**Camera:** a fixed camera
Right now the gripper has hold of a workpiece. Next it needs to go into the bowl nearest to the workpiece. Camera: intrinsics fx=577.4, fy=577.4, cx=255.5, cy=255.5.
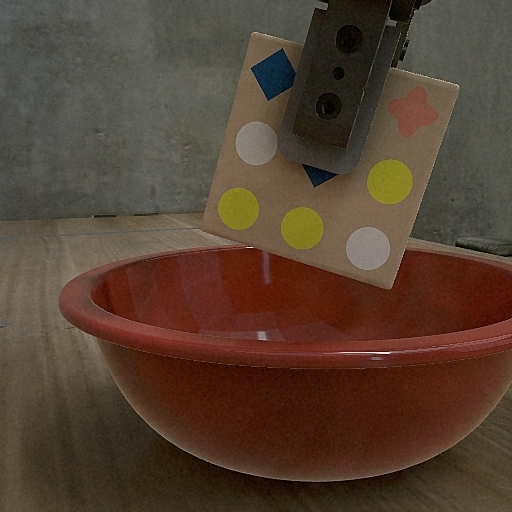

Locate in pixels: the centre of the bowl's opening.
(305, 275)
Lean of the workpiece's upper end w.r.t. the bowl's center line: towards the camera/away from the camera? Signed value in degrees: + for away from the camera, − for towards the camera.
-1.2
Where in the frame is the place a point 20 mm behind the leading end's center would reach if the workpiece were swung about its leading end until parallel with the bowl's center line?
(303, 185)
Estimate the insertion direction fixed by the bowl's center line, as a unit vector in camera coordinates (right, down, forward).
[0.01, 0.99, 0.17]
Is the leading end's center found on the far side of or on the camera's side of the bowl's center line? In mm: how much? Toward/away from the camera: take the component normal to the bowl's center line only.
camera's side, 13.1 mm
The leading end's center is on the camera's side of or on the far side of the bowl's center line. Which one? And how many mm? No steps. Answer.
camera's side, 13.1 mm
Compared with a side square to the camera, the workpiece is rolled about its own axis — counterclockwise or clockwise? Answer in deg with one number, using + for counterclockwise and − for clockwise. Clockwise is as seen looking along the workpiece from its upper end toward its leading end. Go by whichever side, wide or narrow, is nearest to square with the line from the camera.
-3.8
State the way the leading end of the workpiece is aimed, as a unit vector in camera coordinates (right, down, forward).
[-0.27, 0.94, 0.20]
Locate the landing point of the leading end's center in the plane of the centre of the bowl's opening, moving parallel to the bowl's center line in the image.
(303, 283)
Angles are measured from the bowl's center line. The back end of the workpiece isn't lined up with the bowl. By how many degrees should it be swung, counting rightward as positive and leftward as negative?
-16.4°
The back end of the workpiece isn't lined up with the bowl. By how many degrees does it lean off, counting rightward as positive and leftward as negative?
+16.4°
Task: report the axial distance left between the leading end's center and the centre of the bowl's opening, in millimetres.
12.0 mm
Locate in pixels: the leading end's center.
(303, 247)
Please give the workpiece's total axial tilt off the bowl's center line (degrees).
16.4 degrees
